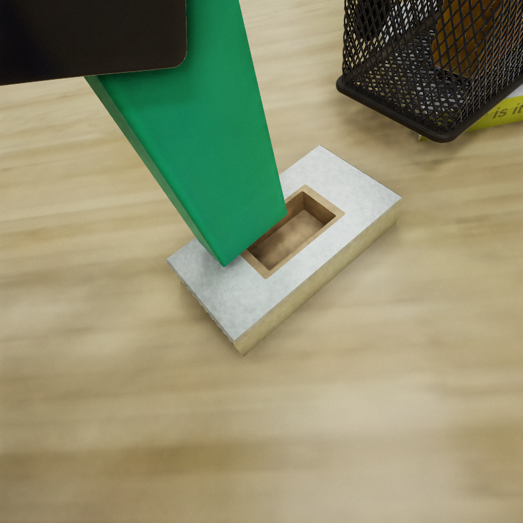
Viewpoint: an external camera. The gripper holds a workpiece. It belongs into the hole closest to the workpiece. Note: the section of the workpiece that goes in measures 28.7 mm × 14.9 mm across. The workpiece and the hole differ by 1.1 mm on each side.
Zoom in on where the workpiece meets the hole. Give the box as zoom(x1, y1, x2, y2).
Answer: zoom(100, 0, 410, 310)
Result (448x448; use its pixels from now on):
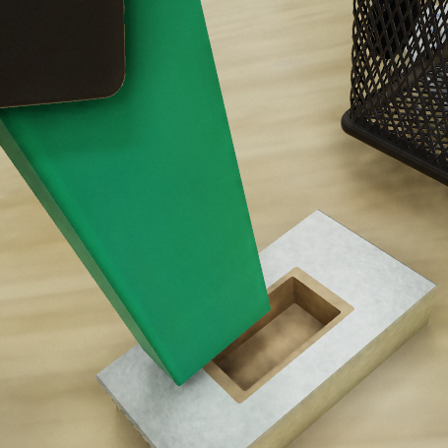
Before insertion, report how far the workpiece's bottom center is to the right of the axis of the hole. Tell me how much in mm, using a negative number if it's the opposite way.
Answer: -15
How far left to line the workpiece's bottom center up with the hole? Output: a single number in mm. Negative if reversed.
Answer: -15
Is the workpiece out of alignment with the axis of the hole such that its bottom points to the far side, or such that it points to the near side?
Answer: far side
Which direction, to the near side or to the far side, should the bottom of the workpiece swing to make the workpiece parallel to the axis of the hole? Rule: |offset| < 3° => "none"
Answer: none
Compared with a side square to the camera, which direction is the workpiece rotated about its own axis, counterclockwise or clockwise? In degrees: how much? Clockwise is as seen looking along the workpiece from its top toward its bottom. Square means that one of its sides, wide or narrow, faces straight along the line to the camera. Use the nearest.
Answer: counterclockwise, 19°
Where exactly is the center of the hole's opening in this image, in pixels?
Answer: [270, 330]
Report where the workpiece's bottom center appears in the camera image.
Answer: [207, 330]
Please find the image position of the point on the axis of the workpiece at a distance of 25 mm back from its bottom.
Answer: [176, 259]
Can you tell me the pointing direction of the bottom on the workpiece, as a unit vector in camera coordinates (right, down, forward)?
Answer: [0.19, 0.46, 0.87]
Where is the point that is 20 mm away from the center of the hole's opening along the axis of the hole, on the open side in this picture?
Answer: [261, 274]
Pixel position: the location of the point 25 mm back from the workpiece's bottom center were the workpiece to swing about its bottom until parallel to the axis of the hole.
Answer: [181, 255]
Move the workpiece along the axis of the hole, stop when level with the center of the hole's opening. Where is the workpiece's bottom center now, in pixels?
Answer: [209, 338]
